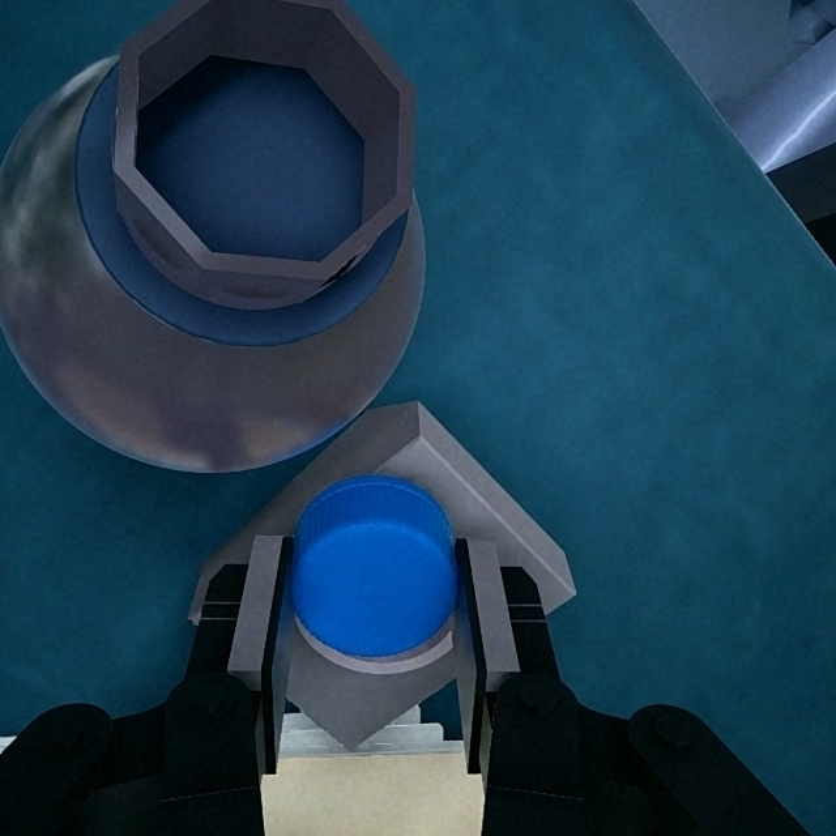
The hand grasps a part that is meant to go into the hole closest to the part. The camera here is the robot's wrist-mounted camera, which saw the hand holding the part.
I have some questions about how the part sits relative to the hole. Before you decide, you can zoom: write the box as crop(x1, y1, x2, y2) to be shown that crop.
crop(140, 280, 630, 770)
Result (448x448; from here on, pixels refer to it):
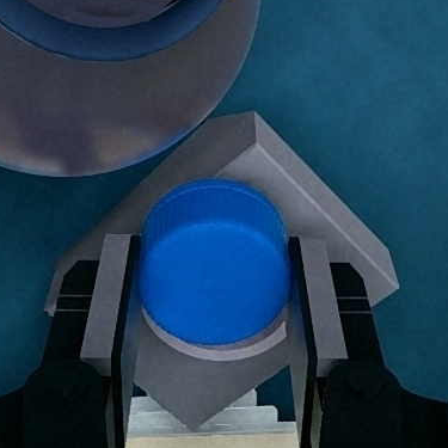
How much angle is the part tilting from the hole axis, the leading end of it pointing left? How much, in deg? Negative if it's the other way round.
1.2
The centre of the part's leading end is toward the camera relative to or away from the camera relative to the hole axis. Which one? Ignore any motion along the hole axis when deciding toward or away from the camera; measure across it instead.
toward
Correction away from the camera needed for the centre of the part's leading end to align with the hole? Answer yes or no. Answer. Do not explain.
yes
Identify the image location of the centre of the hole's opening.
(222, 295)
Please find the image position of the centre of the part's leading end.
(213, 241)
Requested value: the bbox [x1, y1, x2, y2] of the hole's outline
[152, 235, 292, 350]
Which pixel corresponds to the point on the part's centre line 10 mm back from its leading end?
(214, 268)
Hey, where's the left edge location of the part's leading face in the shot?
(140, 241)
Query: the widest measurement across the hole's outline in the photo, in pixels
141
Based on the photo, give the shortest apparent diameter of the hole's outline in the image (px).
115
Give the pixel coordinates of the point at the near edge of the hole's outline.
(223, 235)
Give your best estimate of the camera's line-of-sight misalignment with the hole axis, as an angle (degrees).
36.5
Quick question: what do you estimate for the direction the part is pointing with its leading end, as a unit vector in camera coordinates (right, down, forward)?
[-0.05, -0.43, 0.90]
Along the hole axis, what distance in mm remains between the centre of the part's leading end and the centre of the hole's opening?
4.0 mm
